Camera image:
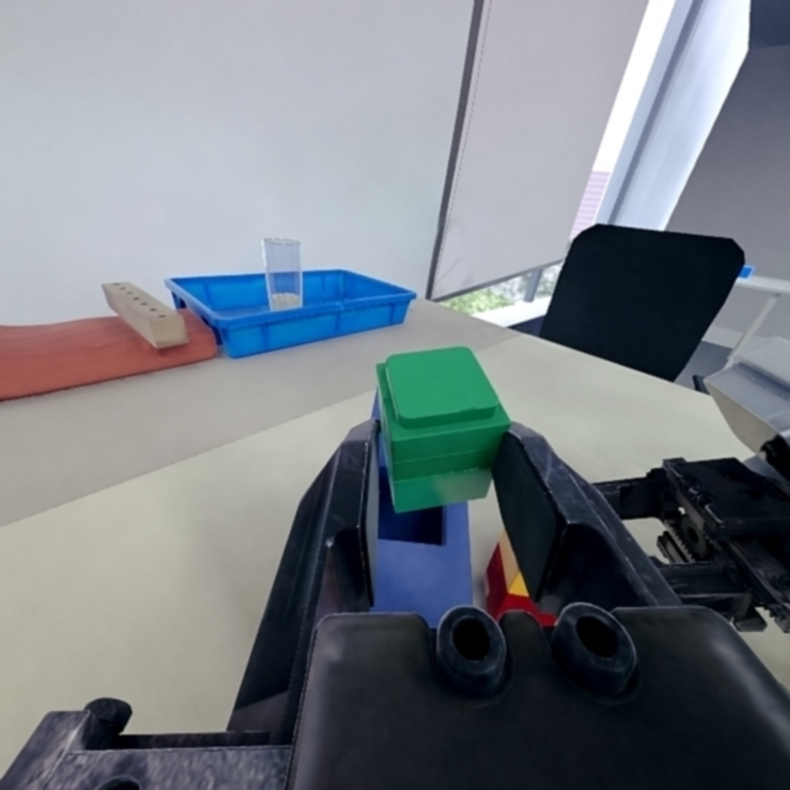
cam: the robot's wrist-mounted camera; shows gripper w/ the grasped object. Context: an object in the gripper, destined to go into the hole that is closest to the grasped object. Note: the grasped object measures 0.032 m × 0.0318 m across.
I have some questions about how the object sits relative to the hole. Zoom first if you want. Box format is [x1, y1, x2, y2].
[330, 320, 580, 570]
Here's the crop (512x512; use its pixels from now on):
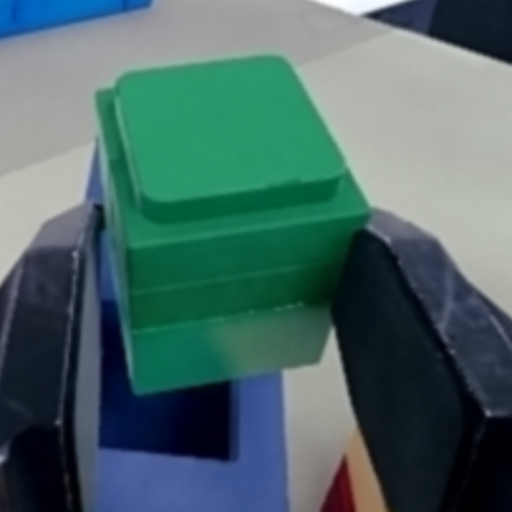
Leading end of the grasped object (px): [205, 299]
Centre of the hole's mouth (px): [161, 373]
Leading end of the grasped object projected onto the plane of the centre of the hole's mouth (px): [199, 371]
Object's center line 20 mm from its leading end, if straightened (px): [212, 235]
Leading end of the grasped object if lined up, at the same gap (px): [161, 301]
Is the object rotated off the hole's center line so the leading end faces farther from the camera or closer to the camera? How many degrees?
4° closer
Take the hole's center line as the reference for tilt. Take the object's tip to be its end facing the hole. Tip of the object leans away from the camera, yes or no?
No
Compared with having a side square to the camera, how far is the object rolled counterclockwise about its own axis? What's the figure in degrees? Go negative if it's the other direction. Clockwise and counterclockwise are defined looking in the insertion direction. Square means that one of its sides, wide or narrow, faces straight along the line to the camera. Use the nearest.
18
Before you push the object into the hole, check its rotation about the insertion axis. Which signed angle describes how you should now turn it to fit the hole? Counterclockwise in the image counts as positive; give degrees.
-16°
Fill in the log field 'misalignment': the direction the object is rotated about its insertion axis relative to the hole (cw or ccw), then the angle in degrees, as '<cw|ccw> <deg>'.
ccw 16
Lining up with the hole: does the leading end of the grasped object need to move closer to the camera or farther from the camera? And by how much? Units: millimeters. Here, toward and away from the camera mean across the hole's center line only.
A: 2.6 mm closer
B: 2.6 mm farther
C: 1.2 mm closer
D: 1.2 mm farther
C
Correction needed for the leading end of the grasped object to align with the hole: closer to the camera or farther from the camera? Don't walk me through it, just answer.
Closer
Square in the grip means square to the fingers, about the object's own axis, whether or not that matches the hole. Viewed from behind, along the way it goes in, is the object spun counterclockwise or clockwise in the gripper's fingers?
counterclockwise
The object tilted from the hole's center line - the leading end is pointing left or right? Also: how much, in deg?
0°
